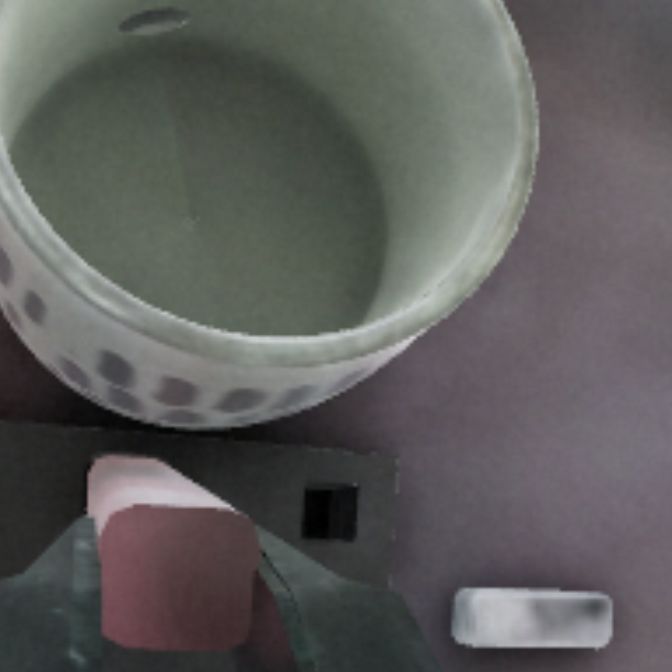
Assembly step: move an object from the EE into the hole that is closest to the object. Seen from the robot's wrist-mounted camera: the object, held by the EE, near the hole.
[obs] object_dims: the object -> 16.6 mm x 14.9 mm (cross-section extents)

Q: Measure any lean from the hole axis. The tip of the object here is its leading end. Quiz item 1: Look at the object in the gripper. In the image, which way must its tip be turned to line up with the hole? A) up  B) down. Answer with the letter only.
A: B
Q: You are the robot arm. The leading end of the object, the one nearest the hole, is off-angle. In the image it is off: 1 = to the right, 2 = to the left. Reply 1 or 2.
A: 1
